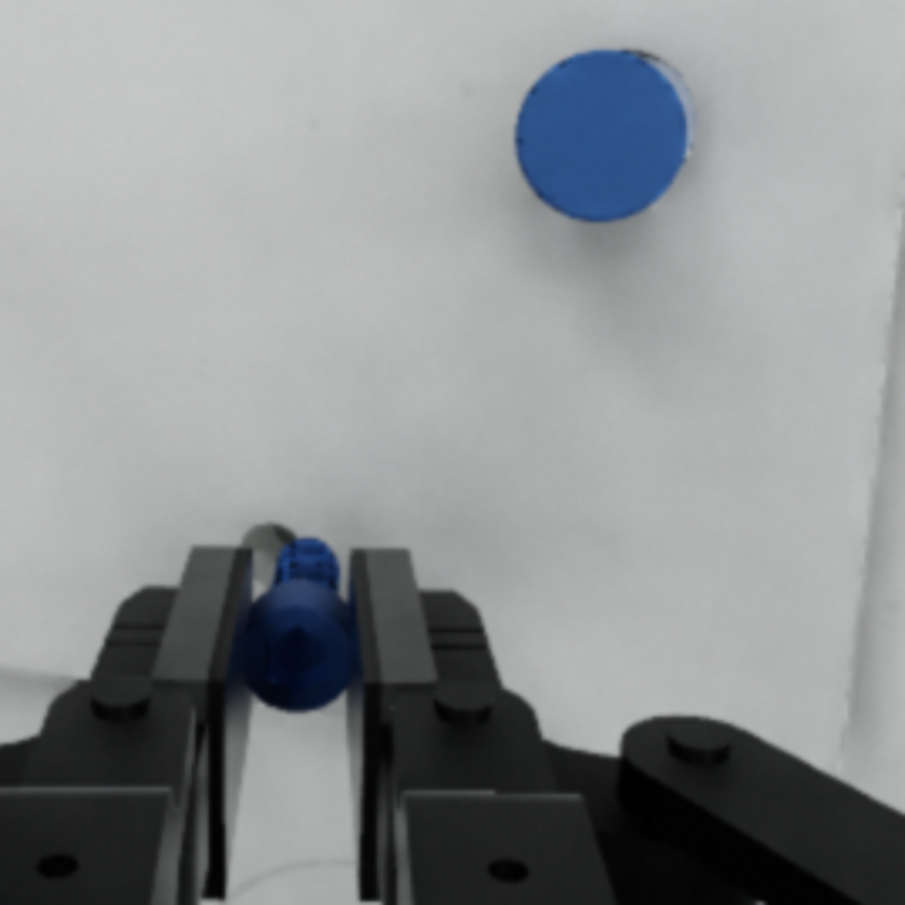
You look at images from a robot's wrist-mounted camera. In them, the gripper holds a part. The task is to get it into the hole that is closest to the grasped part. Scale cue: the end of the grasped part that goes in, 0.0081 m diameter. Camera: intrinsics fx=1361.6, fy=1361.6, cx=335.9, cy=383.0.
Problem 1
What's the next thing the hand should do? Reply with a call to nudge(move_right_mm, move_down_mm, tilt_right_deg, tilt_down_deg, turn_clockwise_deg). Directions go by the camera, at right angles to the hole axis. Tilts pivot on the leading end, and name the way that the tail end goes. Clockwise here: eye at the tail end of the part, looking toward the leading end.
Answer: nudge(-7.9, 2.3, -14, 0, 0)
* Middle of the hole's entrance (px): (271, 555)
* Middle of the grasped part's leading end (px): (308, 567)
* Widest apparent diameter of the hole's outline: 66 px
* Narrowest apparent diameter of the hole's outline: 59 px
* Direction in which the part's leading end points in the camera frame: [0.02, -0.23, 0.97]
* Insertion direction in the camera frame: [0.27, -0.21, 0.94]
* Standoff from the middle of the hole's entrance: 8.9 mm
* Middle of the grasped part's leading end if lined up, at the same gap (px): (250, 577)
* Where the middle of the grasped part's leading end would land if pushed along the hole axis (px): (327, 544)
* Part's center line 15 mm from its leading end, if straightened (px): (271, 610)
